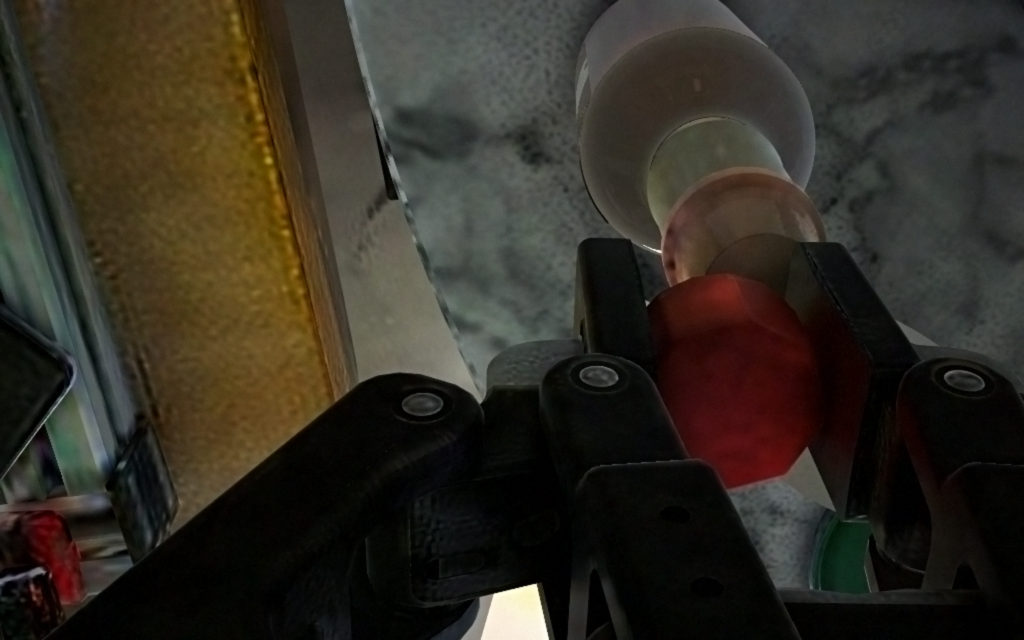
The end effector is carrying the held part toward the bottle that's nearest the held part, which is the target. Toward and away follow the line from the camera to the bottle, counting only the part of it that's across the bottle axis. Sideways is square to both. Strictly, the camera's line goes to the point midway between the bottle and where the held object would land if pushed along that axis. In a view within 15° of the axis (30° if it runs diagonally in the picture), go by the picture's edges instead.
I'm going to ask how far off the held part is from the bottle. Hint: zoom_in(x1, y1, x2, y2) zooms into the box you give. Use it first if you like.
zoom_in(530, 180, 900, 550)
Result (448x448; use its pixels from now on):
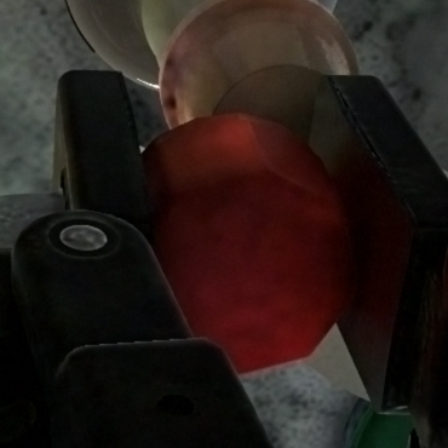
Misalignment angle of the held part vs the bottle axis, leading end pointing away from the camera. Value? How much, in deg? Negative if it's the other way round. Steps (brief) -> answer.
Leading end at (220, 212)
10 mm back along its center line: (235, 258)
If it were straight, that would be at (232, 250)
The difference has a component of 8.7 px farther from the camera
At about 8.55 px/mm, that's 8.7 / 8.55 = 1.0 mm
Its tail end leans asin(1.0 / 10) = 6° that way, so its leading end points closer to the camera
So: -6
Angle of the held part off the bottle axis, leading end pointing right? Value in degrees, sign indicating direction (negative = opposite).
0
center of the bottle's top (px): (282, 136)
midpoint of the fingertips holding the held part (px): (207, 149)
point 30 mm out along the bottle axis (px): (329, 240)
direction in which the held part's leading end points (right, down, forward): [-0.01, -0.46, 0.89]
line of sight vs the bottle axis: 23 degrees
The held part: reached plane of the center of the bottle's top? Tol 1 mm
no
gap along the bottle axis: 15.0 mm
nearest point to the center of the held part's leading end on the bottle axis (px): (304, 184)
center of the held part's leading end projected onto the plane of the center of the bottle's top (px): (206, 163)
